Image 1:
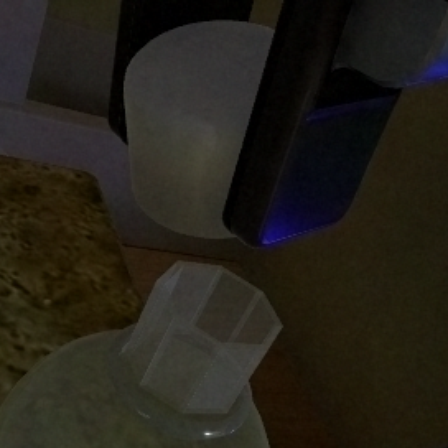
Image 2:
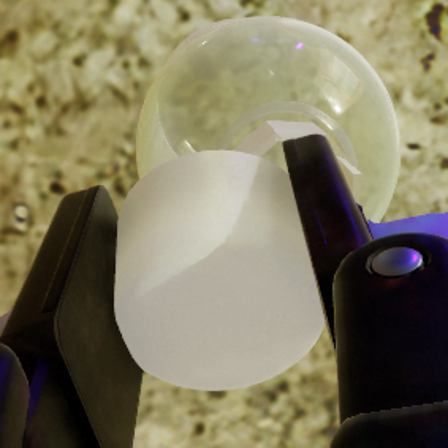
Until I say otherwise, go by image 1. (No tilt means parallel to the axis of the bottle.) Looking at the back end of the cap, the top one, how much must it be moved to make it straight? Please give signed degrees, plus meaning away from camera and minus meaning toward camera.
+18°

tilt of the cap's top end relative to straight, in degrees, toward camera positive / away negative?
+18°

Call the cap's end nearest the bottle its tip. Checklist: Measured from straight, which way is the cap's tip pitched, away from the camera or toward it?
The tip is pitched 18° away from the camera.

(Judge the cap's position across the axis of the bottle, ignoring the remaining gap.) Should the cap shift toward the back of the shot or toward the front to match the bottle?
Toward the front

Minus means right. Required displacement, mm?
-9.9 mm

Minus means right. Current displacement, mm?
9.9 mm

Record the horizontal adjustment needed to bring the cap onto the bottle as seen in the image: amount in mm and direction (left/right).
9.9 mm right

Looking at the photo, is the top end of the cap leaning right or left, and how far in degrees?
Left, 19°

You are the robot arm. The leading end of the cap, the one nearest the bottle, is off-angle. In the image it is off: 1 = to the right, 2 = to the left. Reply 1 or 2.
1
